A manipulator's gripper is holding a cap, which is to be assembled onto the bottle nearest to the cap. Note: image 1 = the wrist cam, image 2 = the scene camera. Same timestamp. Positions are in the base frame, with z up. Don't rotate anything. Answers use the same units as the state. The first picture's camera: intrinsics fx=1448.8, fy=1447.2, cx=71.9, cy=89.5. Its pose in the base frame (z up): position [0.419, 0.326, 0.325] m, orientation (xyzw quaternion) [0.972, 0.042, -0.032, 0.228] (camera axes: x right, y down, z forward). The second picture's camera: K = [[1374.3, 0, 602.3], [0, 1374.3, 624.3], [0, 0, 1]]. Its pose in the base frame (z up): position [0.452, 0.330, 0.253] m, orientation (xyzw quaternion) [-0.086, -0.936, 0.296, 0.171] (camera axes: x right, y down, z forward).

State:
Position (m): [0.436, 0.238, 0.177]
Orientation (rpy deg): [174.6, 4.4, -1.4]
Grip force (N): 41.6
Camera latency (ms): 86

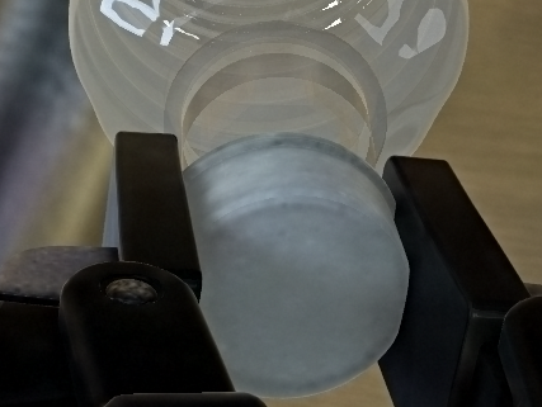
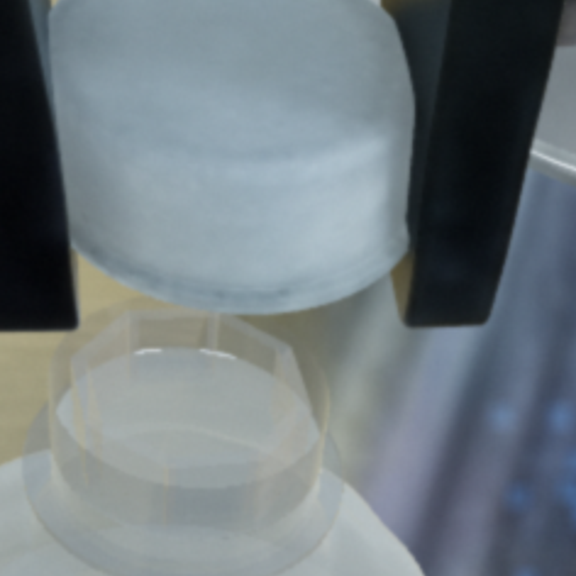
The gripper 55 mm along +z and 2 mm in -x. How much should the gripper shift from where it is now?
[-0.002, 0.000, 0.055]
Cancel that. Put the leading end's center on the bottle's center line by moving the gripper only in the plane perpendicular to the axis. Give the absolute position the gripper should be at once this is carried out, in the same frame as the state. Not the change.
[0.438, 0.235, 0.177]
